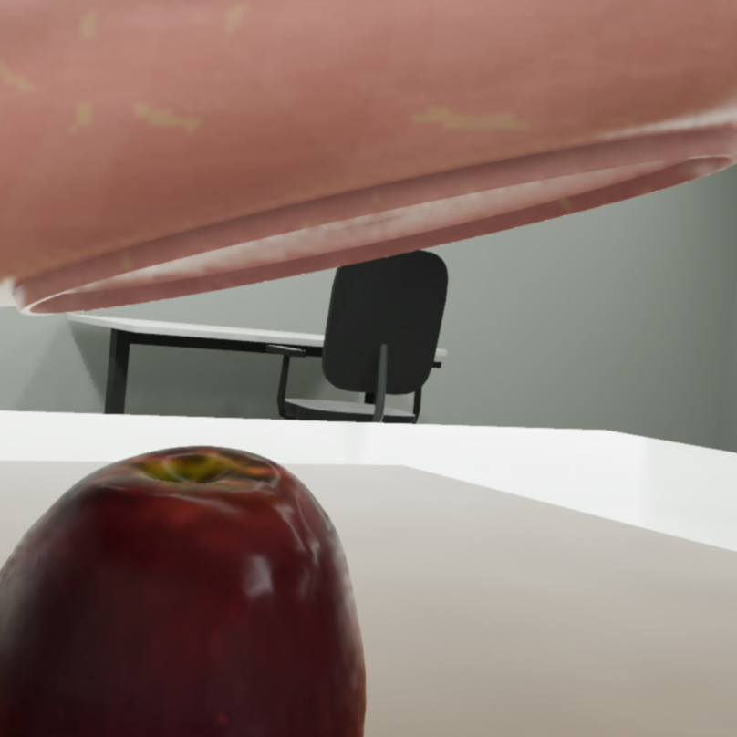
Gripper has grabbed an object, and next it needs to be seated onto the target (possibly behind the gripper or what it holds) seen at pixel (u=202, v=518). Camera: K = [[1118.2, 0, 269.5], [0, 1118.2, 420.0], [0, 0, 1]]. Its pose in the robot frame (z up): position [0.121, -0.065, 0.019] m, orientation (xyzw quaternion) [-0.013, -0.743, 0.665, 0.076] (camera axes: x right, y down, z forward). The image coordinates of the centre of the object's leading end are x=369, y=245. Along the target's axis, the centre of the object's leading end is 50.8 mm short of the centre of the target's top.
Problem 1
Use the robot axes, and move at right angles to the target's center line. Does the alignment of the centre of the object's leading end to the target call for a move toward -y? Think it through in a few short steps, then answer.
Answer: Move to the right ≈ -24.5 mm, along [-0.99, 0.14, 0.00]
Move further from the camera ≈ -0.7 mm, along [-0.14, -0.99, 0.00]
y: -24.5 × 0.14 + -0.7 × -0.99 = -2.7 mm
Final answer: Yes

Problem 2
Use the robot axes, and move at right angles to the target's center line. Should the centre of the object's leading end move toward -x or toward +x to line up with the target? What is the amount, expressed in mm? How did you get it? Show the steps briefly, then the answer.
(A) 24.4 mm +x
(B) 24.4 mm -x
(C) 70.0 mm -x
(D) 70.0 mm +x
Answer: Move to the right ≈ -24.5 mm, along [-0.99, 0.14, 0.00]
Move further from the camera ≈ -0.7 mm, along [-0.14, -0.99, 0.00]
x: -24.5 × -0.99 + -0.7 × -0.14 = 24.4 mm
Final answer: A

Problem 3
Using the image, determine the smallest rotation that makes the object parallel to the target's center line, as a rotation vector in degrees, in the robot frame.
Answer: [-4, -17, 0]

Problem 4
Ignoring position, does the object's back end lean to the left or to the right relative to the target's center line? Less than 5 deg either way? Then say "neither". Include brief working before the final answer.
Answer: Lower end at x=369, y=245
30 mm back along its center line: x=335, y=72
If it were straight, that would be at x=388, y=69
The difference has a component of 52.0 px to the left
At about 5.83 px/mm, that's 52.0 / 5.83 = 8.9 mm
Its back end leans asin(8.9 / 30) = 17° that way, so its lower end points to the right
Final answer: Left

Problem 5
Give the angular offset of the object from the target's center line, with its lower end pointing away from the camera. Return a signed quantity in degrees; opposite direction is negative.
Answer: -1

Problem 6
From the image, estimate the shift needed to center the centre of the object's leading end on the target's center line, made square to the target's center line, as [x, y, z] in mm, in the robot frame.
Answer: [24.4, -2.8, 0.0]
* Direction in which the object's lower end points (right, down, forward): [0.20, 0.98, 0.08]
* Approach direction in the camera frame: [-0.10, 0.99, 0.11]
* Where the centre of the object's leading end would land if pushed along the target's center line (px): x=339, y=531
